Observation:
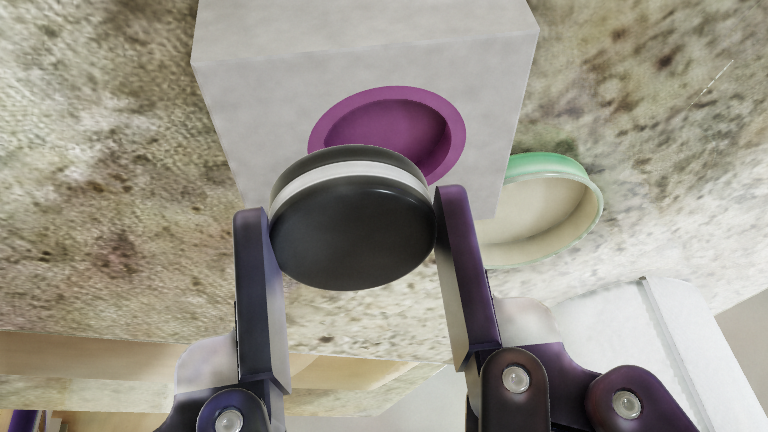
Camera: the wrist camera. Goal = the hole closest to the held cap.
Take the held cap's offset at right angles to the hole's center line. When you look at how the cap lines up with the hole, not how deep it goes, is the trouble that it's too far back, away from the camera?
No

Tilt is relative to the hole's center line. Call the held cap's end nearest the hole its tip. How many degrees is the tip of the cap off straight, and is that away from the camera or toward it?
4°, away from the camera

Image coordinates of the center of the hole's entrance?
(387, 148)

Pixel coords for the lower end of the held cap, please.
(349, 202)

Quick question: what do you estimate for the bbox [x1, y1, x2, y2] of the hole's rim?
[322, 98, 451, 190]

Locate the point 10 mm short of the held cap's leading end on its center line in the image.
(353, 233)

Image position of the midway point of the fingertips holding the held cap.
(351, 211)

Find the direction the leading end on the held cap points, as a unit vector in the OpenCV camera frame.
[-0.13, -0.76, 0.64]

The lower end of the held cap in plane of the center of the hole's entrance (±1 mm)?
no

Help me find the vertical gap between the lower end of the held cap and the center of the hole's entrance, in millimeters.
34.9

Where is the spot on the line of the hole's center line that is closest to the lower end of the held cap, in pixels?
(403, 238)

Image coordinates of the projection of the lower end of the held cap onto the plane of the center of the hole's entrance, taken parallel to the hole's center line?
(339, 108)

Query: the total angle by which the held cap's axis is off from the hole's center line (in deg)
4
